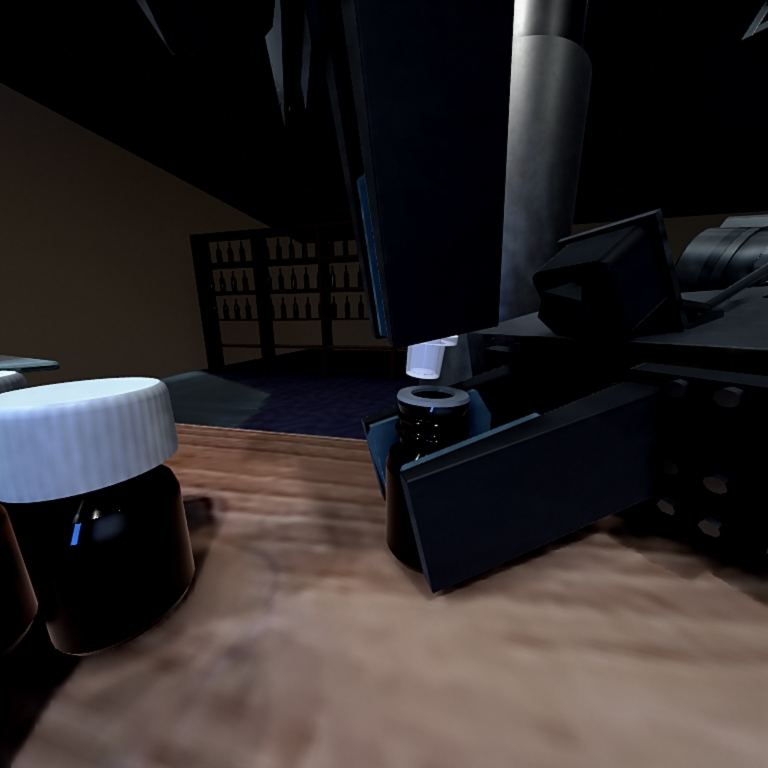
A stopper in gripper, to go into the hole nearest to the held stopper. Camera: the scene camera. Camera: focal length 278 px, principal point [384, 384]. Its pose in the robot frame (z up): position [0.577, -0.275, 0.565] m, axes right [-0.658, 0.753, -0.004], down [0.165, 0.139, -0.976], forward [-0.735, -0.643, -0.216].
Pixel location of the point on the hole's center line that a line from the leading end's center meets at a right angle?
[433, 381]
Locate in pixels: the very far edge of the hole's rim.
[432, 388]
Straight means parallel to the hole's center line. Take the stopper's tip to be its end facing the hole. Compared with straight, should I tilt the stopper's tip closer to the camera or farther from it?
Closer to the camera.
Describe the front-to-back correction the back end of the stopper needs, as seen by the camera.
Leaning away from the camera
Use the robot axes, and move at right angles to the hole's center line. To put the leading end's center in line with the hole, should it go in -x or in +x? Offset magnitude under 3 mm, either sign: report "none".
+x
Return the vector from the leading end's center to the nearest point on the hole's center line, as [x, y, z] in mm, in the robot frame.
[6.5, 7.7, 0.0]
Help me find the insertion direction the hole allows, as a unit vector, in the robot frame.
[0.00, 0.00, -1.00]
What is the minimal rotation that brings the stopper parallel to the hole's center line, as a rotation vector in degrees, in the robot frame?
[7, 1, 0]
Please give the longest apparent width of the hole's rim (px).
42 px
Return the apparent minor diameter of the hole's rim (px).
10 px
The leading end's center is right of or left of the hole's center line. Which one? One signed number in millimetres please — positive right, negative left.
-3.0
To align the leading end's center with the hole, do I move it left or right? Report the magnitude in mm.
right, 3.0 mm
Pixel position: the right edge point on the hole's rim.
[454, 393]
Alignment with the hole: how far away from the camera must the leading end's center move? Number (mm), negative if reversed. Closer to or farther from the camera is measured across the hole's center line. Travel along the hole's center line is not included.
-9.6
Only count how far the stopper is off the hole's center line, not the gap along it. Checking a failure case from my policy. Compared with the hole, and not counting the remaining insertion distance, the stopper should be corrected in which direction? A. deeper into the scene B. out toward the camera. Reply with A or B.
B
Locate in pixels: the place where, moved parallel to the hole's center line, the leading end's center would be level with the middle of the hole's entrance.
[422, 384]
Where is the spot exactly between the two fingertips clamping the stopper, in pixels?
[431, 328]
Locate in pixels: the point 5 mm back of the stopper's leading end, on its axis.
[424, 358]
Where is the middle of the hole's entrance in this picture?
[432, 393]
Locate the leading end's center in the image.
[422, 374]
